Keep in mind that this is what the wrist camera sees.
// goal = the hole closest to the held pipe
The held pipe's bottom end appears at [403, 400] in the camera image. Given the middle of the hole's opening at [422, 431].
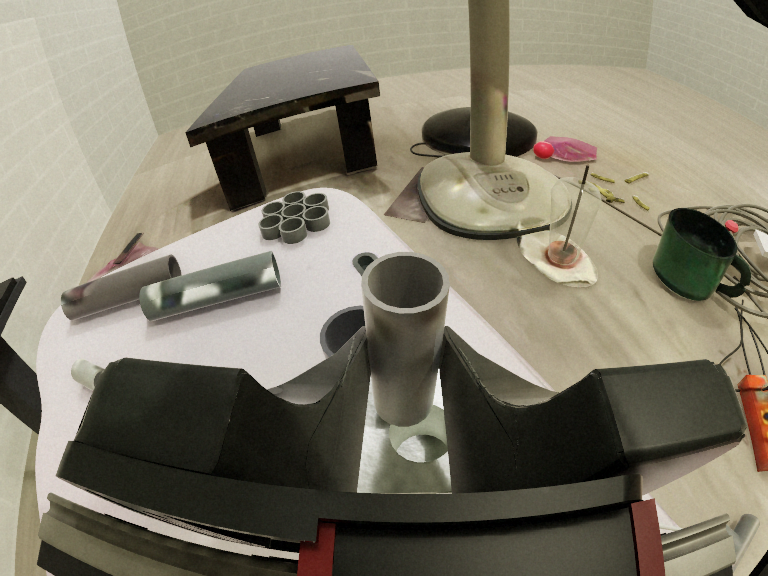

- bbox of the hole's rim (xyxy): [389, 403, 455, 462]
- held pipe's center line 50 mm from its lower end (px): [404, 332]
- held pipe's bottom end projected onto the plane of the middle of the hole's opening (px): [404, 404]
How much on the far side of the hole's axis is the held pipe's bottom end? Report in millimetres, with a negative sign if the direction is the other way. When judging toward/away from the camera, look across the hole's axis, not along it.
14.6
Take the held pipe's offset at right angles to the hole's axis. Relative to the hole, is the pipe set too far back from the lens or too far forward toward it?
Too far back from the lens, 14.6 mm.
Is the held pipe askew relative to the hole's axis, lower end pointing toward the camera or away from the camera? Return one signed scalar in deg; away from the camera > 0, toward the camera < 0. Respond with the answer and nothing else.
1
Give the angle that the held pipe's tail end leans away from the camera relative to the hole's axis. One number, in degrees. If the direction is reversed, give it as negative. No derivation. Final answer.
-1
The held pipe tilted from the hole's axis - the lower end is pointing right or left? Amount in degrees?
left, 3°
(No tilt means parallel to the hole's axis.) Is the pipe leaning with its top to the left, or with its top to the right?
Top to the right
